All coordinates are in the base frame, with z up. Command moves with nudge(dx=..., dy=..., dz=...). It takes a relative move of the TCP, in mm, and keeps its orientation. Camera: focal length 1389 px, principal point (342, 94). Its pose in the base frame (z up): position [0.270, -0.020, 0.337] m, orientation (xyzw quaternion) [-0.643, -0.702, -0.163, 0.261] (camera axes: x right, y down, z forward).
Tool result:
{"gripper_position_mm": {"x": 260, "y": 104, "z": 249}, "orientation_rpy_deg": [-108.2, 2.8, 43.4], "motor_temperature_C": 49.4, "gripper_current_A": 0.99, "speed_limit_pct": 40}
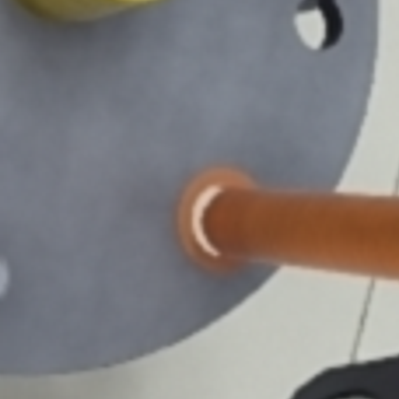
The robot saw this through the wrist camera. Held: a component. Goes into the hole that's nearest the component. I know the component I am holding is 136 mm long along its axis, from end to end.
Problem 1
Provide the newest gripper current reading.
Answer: 0.99 A

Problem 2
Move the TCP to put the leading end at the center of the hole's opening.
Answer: nudge(dx=0, dy=2, dz=-2)

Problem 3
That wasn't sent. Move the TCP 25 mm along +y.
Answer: nudge(dx=0, dy=25, dz=0)
